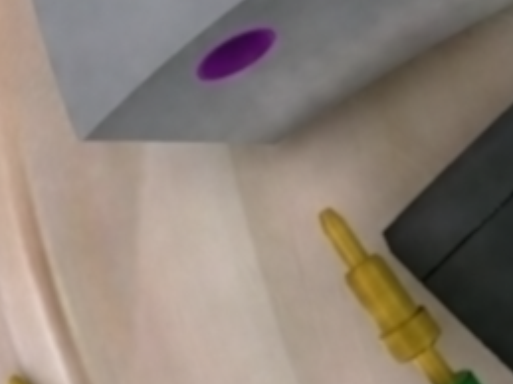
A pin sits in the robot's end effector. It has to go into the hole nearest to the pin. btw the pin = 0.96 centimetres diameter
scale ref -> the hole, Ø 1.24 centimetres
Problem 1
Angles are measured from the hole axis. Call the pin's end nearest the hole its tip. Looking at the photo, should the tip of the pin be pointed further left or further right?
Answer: It should be pointed further right.
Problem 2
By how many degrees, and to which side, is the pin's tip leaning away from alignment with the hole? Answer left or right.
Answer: 4.5 degrees, left
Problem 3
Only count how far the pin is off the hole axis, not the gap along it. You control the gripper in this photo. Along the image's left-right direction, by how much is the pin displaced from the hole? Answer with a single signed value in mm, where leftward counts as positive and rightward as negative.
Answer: -0.7 mm
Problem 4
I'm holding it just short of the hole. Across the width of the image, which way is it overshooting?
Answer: To the right.
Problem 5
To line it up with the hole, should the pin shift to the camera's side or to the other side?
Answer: the camera's side
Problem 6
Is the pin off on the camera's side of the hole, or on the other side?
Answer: the other side
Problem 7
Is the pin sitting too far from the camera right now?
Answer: Yes
